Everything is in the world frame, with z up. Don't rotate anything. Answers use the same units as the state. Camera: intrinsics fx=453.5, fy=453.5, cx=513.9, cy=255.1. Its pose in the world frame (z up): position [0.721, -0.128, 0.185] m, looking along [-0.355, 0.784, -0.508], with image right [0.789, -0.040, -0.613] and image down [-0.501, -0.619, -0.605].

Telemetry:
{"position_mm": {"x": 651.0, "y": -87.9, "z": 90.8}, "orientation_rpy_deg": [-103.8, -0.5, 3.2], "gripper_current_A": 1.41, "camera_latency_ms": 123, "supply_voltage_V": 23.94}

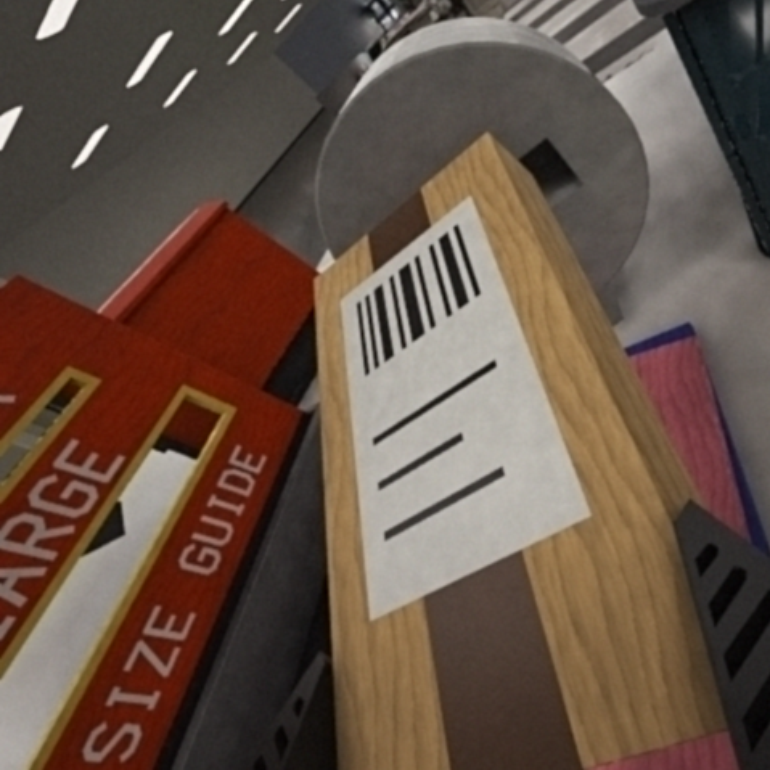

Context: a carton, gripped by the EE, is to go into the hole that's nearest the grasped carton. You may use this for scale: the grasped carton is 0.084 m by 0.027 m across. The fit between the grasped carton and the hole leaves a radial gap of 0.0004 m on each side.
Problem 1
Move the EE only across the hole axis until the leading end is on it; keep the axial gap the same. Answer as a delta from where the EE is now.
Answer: {"x": 9.1, "y": 0.8, "z": -29.6}
